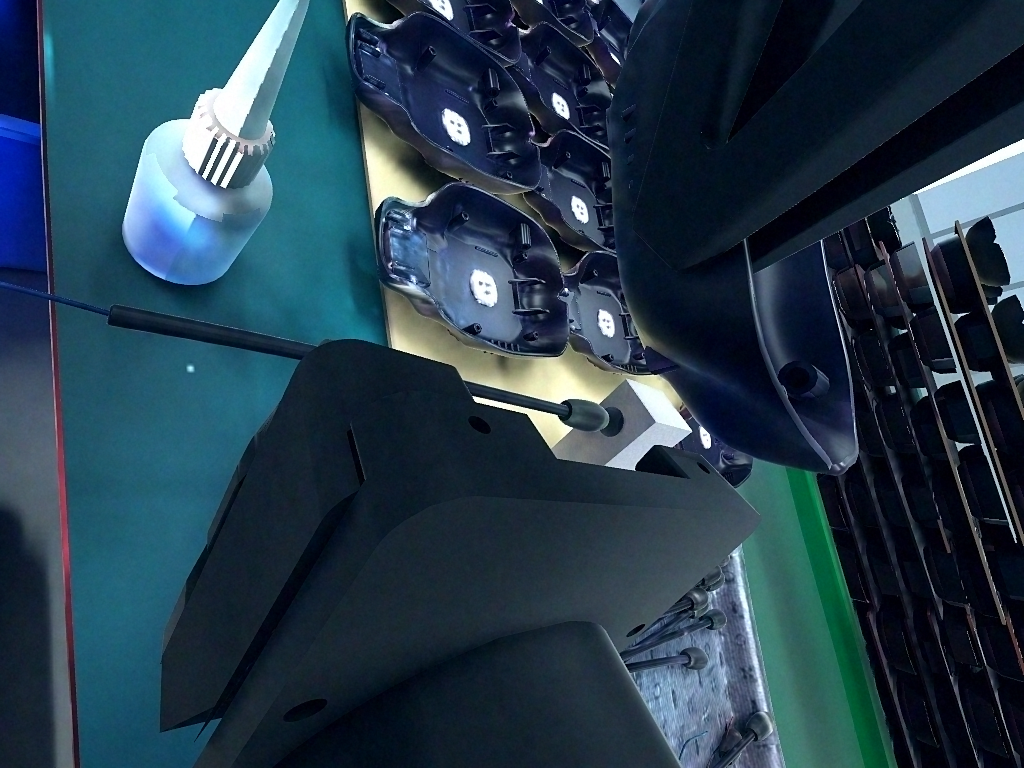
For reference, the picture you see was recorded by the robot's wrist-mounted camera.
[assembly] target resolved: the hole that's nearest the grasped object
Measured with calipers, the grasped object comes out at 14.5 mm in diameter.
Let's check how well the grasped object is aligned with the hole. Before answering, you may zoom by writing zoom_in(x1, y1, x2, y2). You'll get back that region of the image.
zoom_in(520, 370, 650, 500)
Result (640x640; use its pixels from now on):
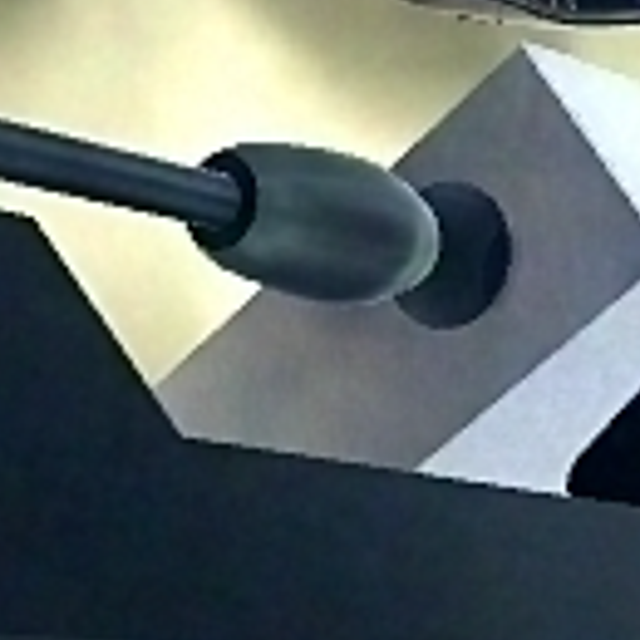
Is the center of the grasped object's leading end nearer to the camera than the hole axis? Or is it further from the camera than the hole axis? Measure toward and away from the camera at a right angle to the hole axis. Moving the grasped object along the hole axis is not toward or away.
Nearer
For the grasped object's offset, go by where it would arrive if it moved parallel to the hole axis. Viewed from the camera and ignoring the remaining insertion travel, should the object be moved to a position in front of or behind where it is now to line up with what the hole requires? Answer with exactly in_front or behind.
behind
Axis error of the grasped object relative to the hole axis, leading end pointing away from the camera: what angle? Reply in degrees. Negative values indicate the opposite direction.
0
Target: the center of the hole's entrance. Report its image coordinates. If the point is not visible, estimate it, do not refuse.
(446, 254)
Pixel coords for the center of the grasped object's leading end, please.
(399, 242)
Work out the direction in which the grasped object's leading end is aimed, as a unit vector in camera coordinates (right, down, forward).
[0.72, 0.18, 0.67]
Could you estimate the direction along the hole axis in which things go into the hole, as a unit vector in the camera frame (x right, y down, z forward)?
[0.71, 0.19, 0.67]
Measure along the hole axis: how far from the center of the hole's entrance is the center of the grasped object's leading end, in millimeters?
14 mm
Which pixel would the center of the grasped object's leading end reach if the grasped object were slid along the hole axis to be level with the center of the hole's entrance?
(478, 261)
